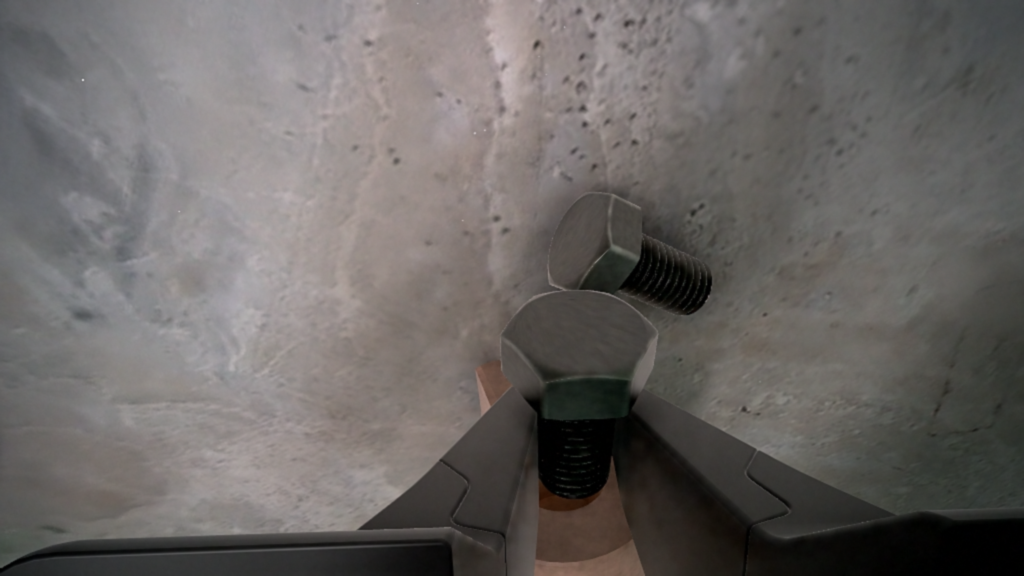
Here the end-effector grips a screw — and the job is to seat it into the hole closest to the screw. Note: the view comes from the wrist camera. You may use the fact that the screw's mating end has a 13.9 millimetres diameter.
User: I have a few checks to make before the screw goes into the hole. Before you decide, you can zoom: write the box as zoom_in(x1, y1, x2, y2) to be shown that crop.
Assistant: zoom_in(340, 136, 780, 576)
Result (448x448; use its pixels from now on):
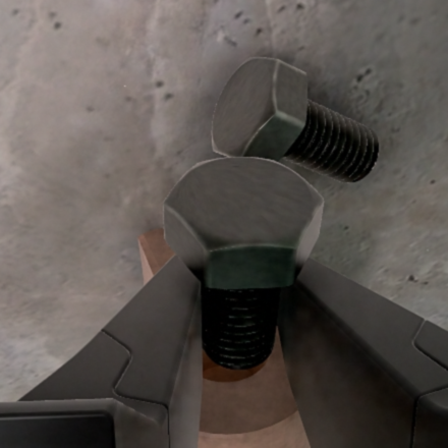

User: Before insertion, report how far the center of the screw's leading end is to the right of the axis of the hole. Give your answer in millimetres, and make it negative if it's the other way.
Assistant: 2

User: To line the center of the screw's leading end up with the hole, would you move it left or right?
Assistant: left

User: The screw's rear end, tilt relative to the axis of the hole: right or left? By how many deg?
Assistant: right, 3.1°

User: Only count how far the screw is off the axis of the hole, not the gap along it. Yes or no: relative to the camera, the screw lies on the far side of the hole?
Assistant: No
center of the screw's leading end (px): x=237, y=341
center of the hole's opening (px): x=224, y=341
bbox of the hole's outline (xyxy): [177, 305, 272, 382]
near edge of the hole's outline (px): x=225, y=382
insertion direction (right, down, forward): [0.07, 0.83, 0.55]
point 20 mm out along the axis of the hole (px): x=221, y=271
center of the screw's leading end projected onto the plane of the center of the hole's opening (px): x=238, y=383
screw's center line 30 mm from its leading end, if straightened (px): x=233, y=212
